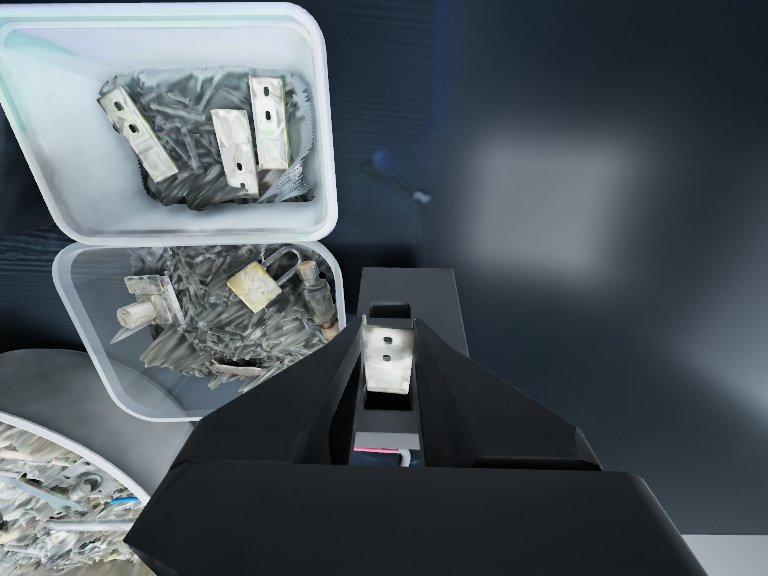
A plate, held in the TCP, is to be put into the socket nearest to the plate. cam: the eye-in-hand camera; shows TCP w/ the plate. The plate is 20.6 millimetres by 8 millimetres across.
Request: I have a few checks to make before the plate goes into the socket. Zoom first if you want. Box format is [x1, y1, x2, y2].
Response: [320, 290, 460, 430]
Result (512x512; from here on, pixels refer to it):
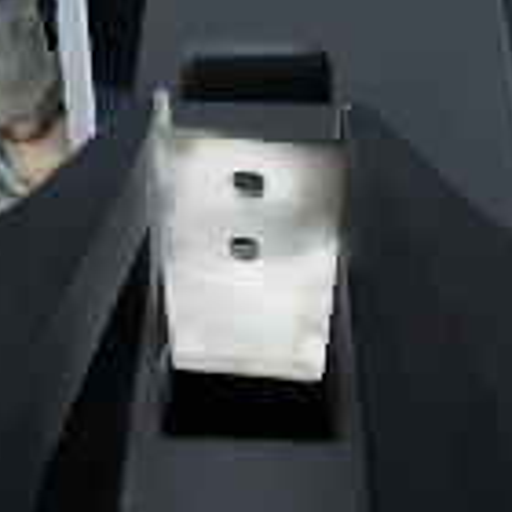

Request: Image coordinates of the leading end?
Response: x=248, y=349

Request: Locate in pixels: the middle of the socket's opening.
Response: x=247, y=389

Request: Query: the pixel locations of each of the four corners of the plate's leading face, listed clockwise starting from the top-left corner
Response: x=179, y=316, x=323, y=329, x=321, y=382, x=172, y=368

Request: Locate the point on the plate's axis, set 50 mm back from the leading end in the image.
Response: x=251, y=137

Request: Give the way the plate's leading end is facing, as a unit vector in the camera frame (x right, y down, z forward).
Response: [0.00, 0.68, 0.73]

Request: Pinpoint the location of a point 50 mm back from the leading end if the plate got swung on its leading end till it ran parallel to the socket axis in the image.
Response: x=249, y=128

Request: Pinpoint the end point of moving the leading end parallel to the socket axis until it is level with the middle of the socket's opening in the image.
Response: x=248, y=358

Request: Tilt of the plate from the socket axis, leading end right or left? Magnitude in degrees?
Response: 0°

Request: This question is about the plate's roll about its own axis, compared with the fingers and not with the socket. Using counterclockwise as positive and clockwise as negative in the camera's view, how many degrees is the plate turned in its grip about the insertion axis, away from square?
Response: -4°

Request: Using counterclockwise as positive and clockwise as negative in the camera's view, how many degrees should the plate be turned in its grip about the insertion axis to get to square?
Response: +4°

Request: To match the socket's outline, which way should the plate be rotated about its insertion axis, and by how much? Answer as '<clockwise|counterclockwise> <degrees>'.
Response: counterclockwise 4

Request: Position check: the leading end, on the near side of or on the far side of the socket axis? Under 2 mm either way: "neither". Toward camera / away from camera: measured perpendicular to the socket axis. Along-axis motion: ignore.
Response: far side

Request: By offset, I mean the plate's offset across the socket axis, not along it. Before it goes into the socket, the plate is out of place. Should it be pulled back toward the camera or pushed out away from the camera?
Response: Pulled back

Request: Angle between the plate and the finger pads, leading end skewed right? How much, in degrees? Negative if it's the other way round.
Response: 0
